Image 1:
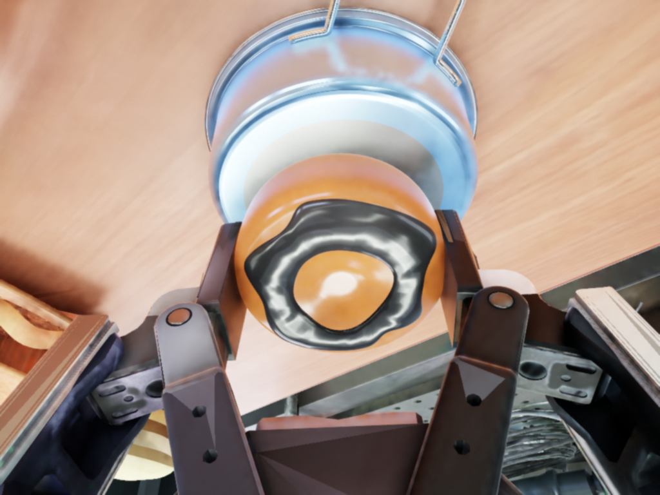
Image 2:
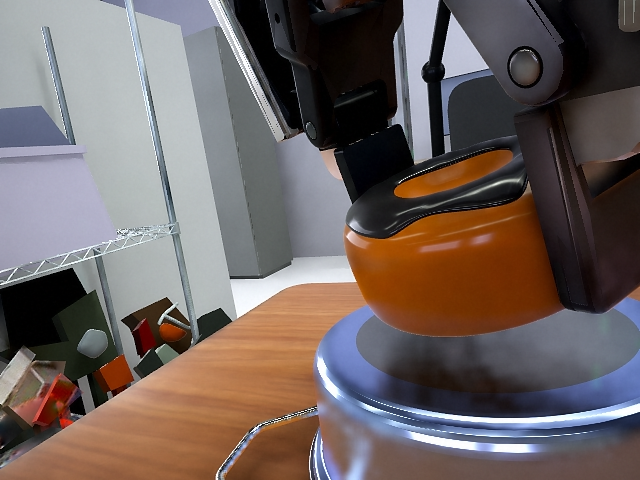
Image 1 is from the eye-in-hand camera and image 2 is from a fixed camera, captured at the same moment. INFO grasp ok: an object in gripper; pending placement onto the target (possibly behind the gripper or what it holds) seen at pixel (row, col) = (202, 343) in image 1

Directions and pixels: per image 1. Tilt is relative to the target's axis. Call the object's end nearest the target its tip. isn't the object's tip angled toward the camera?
no

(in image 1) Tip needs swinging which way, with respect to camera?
Toward the camera.

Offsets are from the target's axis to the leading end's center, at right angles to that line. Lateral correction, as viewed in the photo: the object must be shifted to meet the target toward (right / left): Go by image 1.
Right
